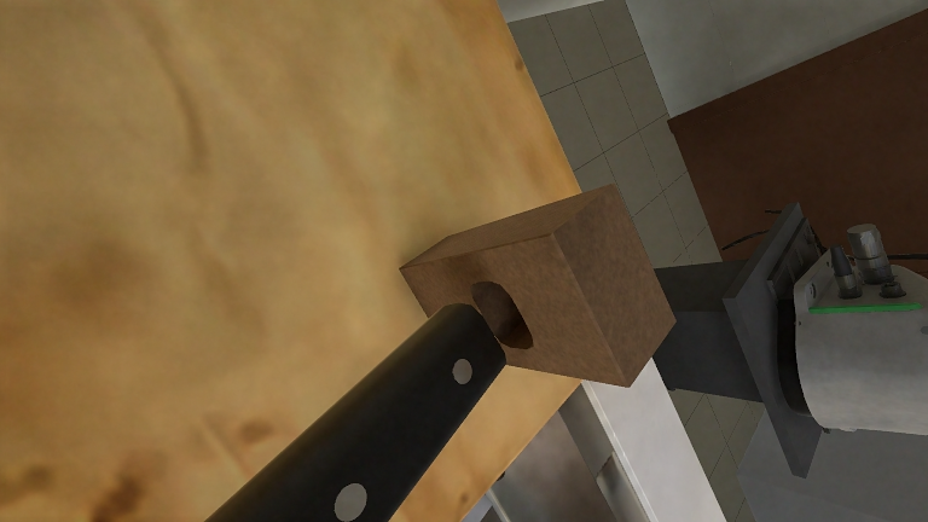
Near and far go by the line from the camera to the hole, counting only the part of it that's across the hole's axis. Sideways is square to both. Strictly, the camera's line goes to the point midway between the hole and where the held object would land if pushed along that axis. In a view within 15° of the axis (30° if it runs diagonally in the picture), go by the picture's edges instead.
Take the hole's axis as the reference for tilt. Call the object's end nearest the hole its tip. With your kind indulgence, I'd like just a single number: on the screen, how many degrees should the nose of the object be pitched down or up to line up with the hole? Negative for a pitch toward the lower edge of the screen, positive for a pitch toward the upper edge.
-5°
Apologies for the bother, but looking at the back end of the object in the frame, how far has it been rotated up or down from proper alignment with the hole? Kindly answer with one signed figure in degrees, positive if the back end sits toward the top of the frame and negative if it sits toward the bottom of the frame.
-5°
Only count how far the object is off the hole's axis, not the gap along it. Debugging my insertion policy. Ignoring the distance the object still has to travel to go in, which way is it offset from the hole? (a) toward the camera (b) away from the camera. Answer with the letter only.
a
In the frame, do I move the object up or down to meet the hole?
down
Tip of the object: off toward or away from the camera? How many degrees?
Away, 12°
